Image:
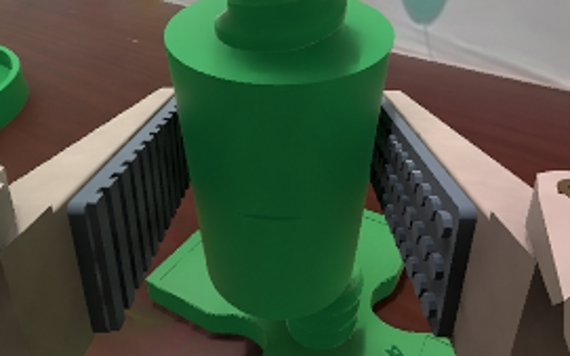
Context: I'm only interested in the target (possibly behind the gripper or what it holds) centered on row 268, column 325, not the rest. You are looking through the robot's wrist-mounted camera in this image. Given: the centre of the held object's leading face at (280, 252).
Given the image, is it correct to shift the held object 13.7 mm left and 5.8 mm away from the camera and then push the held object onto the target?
Not yet. That move goes the wrong way. Tilt the held object's top 7° away from the camera, pivoting on its leading end. Move the held object 13.7 mm right and 5.8 mm away from the camera. Then slide it straight on.

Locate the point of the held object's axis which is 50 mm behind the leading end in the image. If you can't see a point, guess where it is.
(279, 104)

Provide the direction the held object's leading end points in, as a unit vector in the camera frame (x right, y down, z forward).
[0.00, 0.75, 0.66]

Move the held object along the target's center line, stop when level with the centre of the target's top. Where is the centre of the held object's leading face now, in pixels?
(279, 279)
